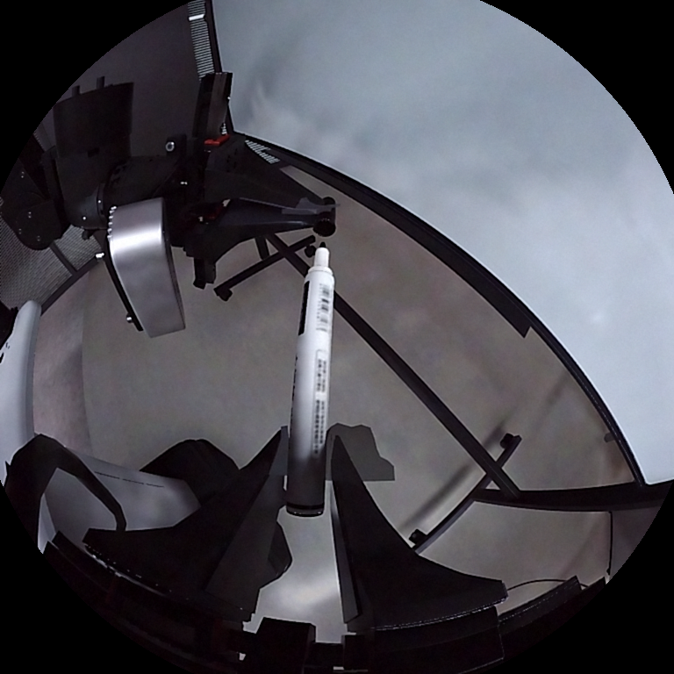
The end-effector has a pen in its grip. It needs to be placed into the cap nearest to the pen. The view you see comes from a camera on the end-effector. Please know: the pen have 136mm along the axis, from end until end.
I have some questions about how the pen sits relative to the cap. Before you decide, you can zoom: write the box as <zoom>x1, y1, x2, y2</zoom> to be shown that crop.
<zoom>290, 180, 390, 280</zoom>
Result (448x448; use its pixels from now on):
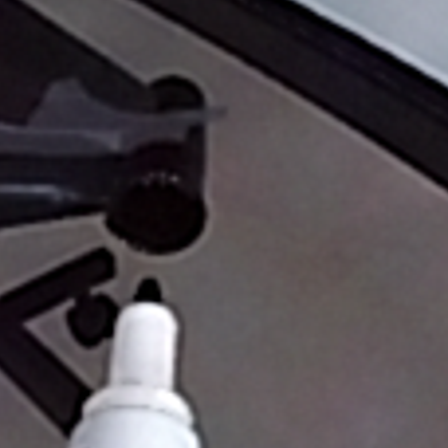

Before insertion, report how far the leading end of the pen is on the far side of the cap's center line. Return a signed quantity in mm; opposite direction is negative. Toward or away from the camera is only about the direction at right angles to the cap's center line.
-3.2

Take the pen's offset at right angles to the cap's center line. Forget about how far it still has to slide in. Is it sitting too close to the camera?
Yes

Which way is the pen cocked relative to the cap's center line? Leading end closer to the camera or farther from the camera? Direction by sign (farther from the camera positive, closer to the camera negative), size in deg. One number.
-10

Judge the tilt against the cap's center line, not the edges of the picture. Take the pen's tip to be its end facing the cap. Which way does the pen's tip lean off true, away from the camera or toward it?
Toward

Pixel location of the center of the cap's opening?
(156, 216)

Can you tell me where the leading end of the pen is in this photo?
(150, 279)

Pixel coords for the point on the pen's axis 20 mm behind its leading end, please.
(138, 398)

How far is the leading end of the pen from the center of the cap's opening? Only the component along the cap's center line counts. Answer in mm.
20.3 mm

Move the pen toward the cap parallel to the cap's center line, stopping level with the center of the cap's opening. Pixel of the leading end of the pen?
(160, 198)

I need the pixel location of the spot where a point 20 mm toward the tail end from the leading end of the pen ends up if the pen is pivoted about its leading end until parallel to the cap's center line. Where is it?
(138, 379)
